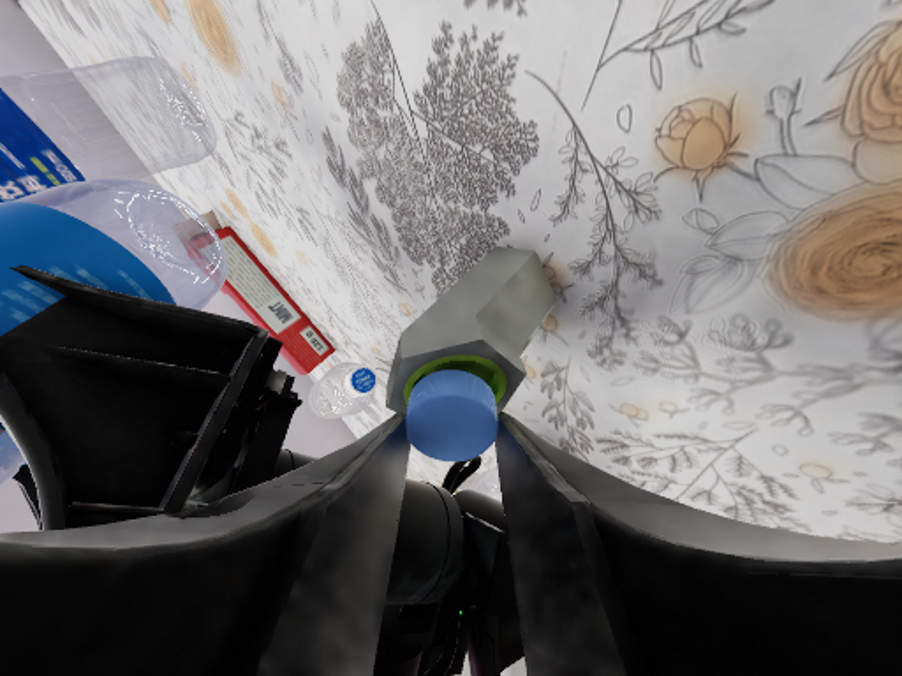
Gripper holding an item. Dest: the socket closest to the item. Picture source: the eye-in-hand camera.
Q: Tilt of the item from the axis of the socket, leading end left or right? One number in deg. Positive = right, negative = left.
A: 7
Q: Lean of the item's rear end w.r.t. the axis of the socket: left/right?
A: Left
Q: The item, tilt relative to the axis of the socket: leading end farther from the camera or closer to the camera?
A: Farther
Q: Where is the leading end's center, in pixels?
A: (452, 404)
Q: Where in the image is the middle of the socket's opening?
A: (455, 391)
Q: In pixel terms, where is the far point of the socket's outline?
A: (459, 417)
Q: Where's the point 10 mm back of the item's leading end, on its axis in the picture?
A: (451, 423)
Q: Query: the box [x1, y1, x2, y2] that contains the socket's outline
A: [411, 360, 499, 417]
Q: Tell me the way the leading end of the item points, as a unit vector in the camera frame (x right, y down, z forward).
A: [0.03, -0.49, 0.87]
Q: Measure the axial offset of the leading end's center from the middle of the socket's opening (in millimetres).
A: 6 mm
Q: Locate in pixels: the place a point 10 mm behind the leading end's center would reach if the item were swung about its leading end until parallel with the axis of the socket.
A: (455, 427)
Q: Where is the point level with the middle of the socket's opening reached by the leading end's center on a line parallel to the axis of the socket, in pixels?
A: (450, 391)
